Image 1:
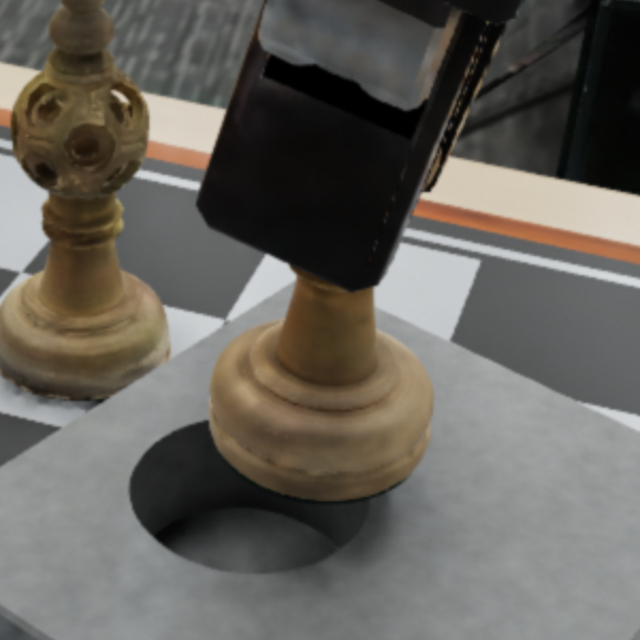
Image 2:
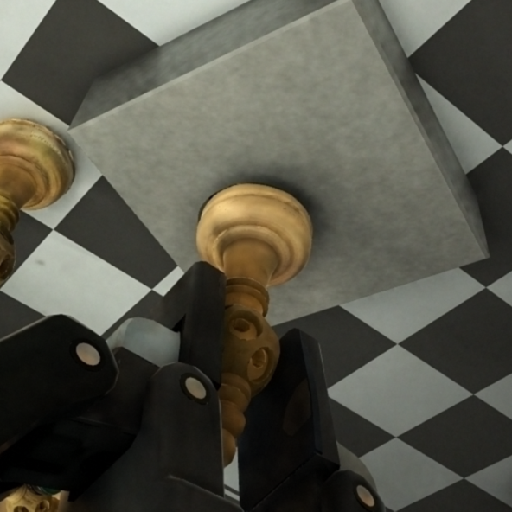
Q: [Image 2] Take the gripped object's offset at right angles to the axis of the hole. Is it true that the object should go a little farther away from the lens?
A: Yes
